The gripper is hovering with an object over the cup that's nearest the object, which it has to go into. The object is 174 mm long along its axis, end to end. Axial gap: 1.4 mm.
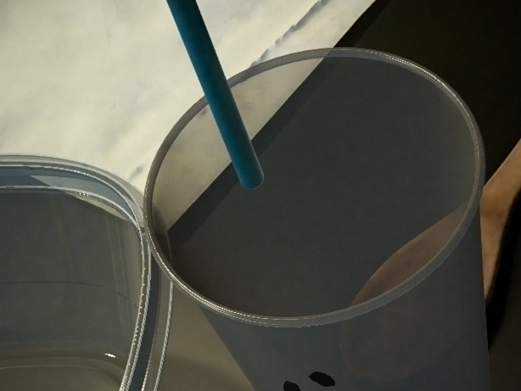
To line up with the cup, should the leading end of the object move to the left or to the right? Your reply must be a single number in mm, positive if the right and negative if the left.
+15.3
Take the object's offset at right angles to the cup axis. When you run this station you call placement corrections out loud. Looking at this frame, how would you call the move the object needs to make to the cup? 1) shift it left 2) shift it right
2
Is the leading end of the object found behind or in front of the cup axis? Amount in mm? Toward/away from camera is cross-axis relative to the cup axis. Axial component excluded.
Behind, 4.5 mm
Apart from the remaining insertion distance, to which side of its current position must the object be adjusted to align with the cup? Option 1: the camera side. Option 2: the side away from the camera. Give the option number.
1
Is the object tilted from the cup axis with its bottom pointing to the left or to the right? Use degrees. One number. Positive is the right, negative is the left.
0
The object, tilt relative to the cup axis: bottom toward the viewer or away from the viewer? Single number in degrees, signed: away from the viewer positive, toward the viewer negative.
0
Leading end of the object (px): (253, 181)
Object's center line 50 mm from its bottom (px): (205, 62)
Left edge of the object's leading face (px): (241, 185)
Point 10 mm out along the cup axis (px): (302, 154)
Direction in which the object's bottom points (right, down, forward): [0.24, 0.59, 0.77]
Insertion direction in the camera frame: [0.23, 0.60, 0.77]
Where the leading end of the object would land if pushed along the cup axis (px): (254, 184)
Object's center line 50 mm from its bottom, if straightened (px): (207, 61)
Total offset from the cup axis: 15.9 mm
